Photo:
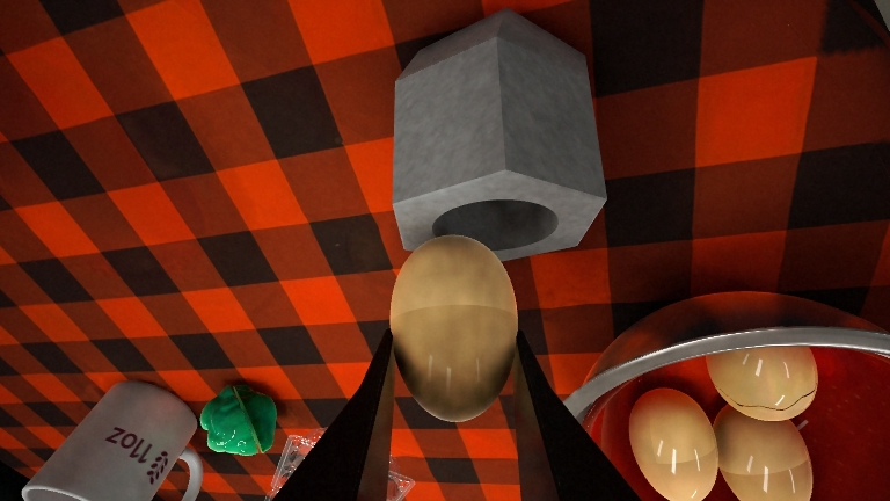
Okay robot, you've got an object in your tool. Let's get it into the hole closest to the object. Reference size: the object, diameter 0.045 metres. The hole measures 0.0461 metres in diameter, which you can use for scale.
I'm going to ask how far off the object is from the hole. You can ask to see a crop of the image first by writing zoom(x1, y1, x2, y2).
zoom(250, 90, 640, 480)
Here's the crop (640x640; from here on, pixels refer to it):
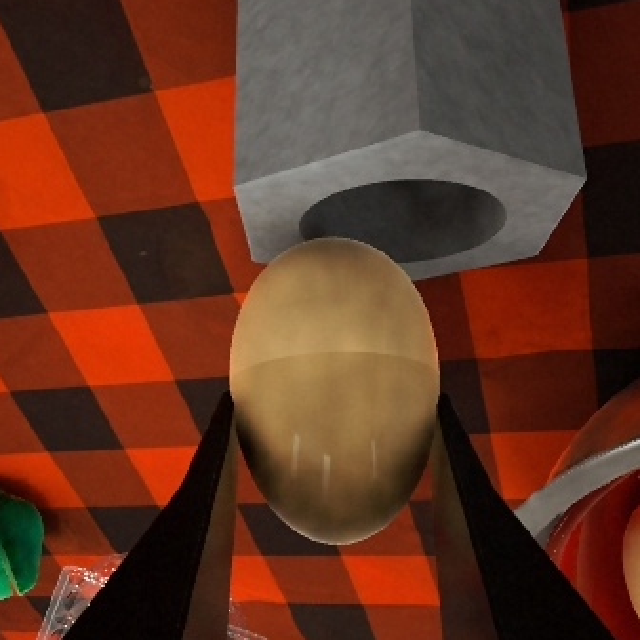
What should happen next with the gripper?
Move the object 16 mm right and 4 mm toward the camera. Then push it straight in.
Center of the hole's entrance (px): (401, 226)
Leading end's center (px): (330, 243)
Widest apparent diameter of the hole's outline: 208 px
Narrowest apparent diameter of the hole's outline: 83 px
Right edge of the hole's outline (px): (505, 221)
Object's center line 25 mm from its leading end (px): (333, 349)
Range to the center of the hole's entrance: 18.1 cm
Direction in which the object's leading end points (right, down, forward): [-0.03, -0.94, 0.35]
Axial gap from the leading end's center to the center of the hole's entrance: 2 mm
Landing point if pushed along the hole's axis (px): (329, 236)
